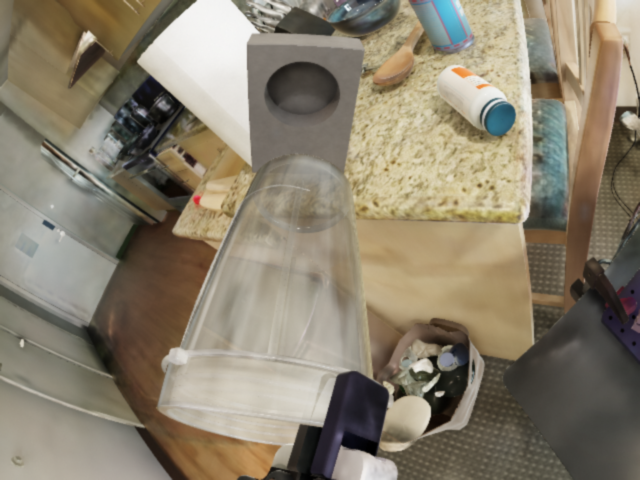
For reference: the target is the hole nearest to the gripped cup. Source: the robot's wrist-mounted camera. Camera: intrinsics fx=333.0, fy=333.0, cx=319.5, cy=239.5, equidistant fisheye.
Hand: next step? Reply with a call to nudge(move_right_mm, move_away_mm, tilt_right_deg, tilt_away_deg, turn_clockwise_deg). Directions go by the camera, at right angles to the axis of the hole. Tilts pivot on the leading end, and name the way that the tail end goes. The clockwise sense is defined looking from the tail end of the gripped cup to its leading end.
nudge(-0.1, 3.8, 6, 2, 0)
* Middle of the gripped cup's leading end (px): (301, 193)
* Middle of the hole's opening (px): (302, 96)
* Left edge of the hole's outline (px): (264, 96)
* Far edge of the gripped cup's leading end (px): (301, 227)
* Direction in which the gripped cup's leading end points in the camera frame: [0.07, -0.75, 0.65]
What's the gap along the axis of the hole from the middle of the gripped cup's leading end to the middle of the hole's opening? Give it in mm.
Hard to tell from this far: roughly 142 to 180 mm. A closer look would settle it.
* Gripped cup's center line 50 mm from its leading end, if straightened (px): (302, 249)
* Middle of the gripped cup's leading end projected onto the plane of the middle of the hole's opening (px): (302, 93)
